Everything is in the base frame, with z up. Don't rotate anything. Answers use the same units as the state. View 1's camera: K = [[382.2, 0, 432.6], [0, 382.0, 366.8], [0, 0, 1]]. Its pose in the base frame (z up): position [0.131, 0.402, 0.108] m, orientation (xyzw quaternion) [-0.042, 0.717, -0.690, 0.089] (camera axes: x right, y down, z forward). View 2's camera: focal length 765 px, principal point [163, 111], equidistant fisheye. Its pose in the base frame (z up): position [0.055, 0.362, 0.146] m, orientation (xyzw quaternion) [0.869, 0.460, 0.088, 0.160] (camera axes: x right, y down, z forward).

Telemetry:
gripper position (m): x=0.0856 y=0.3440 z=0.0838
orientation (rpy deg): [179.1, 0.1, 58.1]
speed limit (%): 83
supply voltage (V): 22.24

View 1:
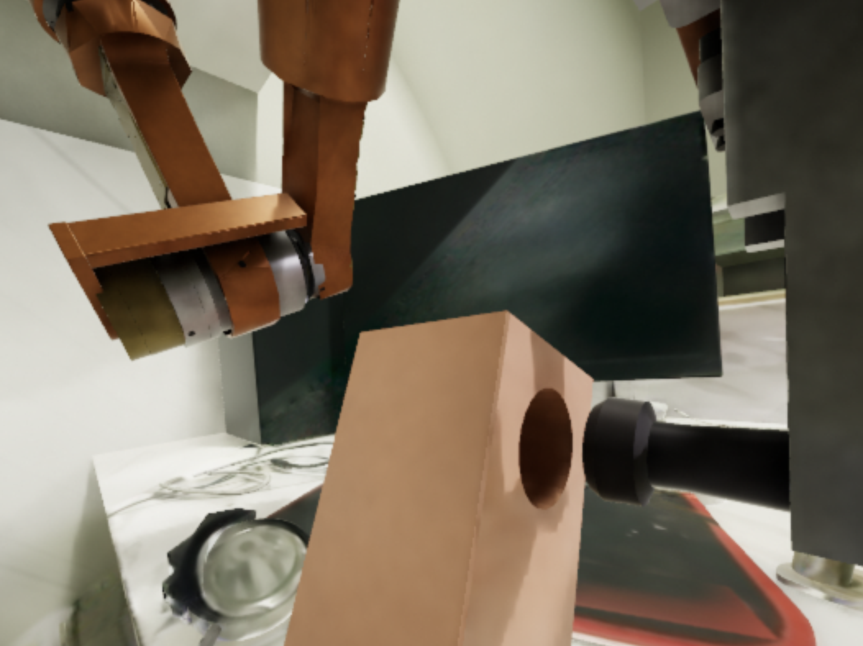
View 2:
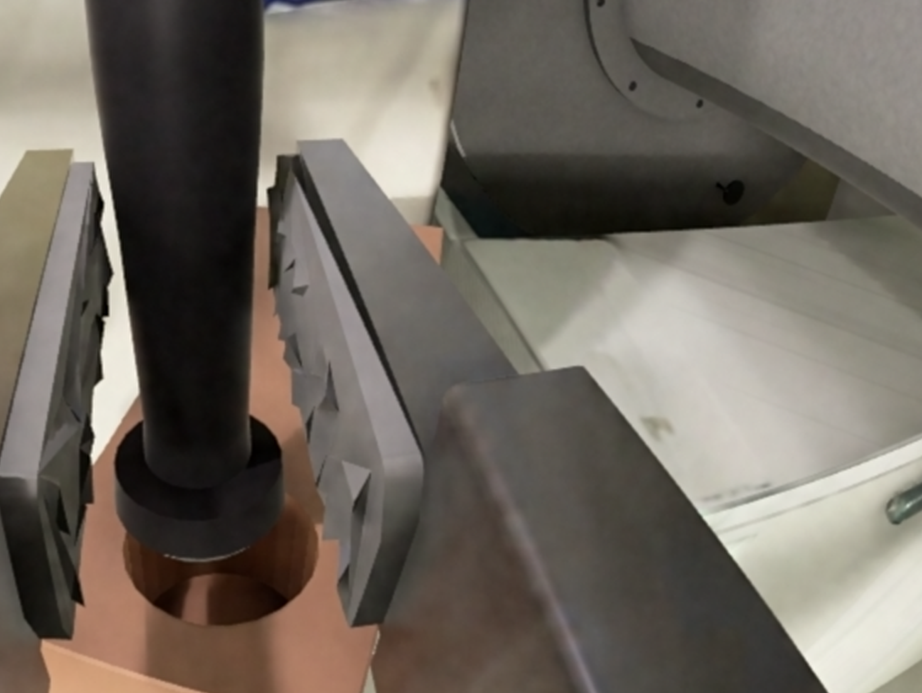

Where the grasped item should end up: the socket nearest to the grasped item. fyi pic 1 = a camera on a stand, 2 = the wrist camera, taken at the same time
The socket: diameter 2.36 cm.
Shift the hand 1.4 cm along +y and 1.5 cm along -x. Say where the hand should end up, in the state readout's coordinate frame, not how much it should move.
x=0.0706 y=0.3580 z=0.0838
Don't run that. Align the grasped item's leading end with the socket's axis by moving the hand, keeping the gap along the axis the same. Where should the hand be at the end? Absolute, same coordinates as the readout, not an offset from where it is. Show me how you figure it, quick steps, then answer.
Now at x=0.0856 y=0.3440 z=0.0838
Move by x=0.0012 y=0.0020 z=-0.0006
x: 0.0856 + 0.0012 = 0.0868
y: 0.3440 + 0.0020 = 0.3460
z: 0.0838 - 0.0006 = 0.0832
Answer: x=0.0868 y=0.3460 z=0.0832
